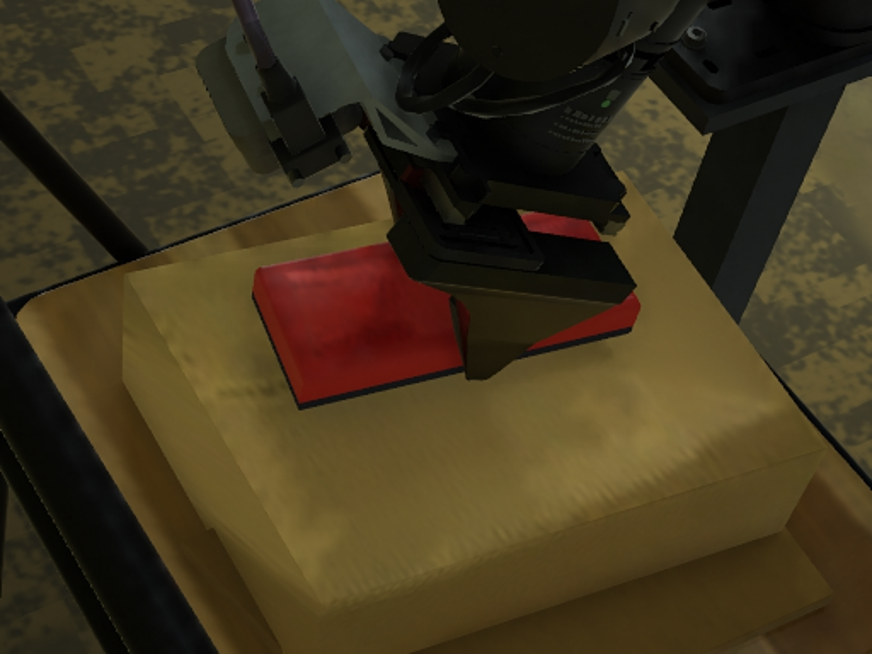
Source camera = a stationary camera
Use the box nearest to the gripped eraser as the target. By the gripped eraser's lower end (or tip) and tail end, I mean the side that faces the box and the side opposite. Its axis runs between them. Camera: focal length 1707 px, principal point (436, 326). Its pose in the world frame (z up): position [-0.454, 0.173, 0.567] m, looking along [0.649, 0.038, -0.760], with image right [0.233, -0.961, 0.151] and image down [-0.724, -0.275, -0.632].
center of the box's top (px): (476, 359)
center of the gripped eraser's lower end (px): (441, 320)
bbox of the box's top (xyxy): [146, 178, 811, 592]
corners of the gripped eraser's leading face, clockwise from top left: (251, 304), (567, 239), (625, 336), (299, 412)
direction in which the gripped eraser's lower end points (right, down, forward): [-0.17, 0.63, 0.76]
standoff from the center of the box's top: 0.009 m
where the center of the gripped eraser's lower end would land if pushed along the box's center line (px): (437, 335)
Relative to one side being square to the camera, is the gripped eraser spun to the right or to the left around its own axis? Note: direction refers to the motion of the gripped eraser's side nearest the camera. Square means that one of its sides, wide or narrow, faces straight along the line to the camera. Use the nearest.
right
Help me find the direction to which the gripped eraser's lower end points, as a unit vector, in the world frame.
[0.00, 0.02, -1.00]
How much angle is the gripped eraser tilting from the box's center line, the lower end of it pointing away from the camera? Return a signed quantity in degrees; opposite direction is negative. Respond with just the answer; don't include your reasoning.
0
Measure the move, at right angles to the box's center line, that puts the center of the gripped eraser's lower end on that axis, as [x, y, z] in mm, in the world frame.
[-6.7, -17.8, 0.0]
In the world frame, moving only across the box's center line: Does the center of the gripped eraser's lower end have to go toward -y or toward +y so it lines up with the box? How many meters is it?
-y, 0.018 m
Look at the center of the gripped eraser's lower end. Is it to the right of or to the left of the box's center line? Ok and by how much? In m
left, 0.018 m
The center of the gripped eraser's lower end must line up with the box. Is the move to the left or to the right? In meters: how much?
right, 0.018 m
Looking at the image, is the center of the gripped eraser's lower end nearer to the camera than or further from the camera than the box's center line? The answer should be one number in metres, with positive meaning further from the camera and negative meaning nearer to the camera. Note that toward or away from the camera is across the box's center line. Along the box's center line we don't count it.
+0.007
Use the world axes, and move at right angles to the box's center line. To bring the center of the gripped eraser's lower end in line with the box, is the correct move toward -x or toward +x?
-x
